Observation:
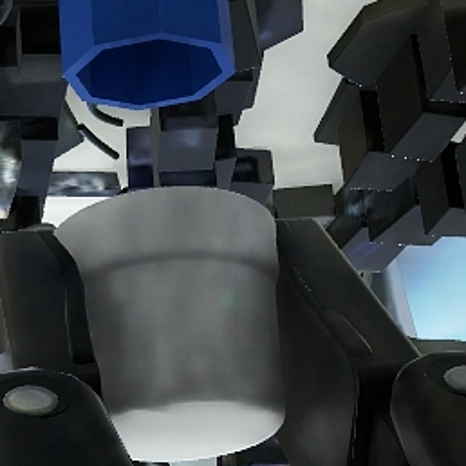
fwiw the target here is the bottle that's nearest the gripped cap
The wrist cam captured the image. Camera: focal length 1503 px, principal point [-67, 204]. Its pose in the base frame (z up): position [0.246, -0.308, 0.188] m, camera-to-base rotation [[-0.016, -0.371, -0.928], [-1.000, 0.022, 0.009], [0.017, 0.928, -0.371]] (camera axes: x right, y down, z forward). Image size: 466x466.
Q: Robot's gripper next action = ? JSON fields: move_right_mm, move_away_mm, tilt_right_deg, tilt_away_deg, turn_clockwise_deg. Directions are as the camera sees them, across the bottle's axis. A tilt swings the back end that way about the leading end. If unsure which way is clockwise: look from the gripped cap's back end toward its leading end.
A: {"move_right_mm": 0.2, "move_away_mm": 0.1, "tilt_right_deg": -2, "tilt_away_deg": 5, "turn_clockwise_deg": 0}

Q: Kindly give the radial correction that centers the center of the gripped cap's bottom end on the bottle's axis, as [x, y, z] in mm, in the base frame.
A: [0.0, -0.2, 0.0]

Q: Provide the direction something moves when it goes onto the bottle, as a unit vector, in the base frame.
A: [0.00, 0.00, -1.00]
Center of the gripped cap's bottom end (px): [160, 237]
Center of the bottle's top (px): [149, 73]
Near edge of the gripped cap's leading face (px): [156, 186]
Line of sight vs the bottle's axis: 64°
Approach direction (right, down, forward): [-0.02, -0.93, 0.37]
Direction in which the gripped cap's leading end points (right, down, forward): [-0.04, -0.89, 0.46]
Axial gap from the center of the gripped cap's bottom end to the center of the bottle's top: 20.6 mm
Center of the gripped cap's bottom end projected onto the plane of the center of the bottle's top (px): [147, 73]
